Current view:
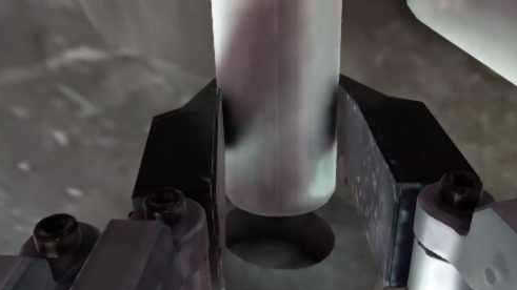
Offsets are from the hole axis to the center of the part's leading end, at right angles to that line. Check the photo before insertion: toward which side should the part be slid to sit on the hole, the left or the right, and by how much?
The right, 0.7 mm

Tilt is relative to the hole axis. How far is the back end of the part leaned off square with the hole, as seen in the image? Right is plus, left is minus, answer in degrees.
-7°

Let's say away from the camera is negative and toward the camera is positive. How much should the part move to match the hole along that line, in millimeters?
+6.4 mm

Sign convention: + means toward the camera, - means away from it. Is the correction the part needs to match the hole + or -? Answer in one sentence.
The correction is +.
